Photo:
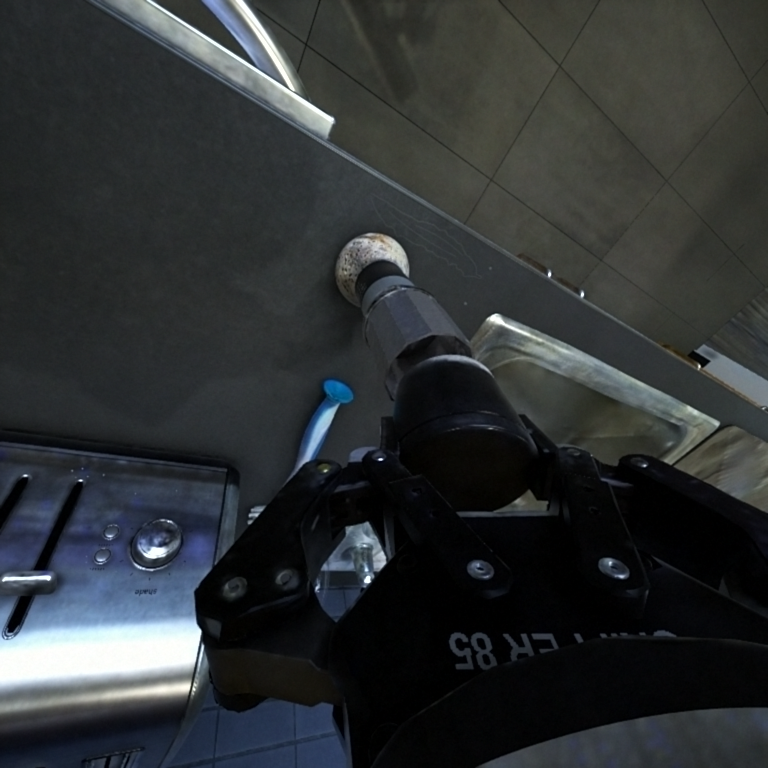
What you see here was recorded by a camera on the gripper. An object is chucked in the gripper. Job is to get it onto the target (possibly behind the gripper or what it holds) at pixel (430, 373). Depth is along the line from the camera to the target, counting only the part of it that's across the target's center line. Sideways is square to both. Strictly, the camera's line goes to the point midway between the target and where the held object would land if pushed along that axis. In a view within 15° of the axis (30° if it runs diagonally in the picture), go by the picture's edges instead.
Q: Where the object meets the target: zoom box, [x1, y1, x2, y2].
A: [330, 280, 560, 510]
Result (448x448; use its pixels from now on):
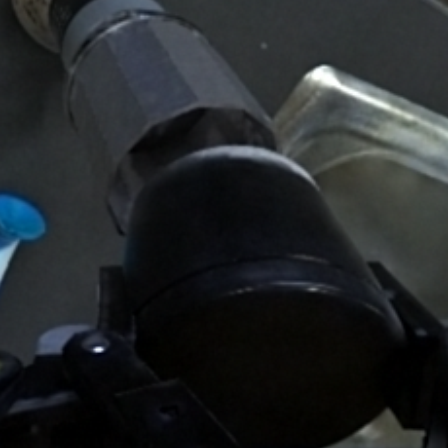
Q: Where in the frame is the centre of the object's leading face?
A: [223, 223]
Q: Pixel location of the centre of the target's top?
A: [196, 182]
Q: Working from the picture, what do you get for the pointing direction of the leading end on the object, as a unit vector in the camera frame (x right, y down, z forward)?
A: [0.00, -0.63, 0.78]
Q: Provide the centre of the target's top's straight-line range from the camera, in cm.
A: 18.1 cm
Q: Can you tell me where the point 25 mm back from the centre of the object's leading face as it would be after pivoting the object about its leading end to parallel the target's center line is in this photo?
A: [262, 291]
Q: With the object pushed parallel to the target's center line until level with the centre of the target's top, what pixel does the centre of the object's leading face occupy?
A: [212, 203]
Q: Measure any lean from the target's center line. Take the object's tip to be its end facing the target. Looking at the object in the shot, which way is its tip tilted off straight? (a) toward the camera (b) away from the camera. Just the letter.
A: b
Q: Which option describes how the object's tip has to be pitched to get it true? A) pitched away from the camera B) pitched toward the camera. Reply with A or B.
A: B
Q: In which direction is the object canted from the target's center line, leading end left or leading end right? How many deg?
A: 11 deg right
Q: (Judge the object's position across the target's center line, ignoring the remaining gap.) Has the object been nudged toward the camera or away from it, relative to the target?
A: Away from it
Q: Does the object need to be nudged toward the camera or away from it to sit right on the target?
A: Toward it
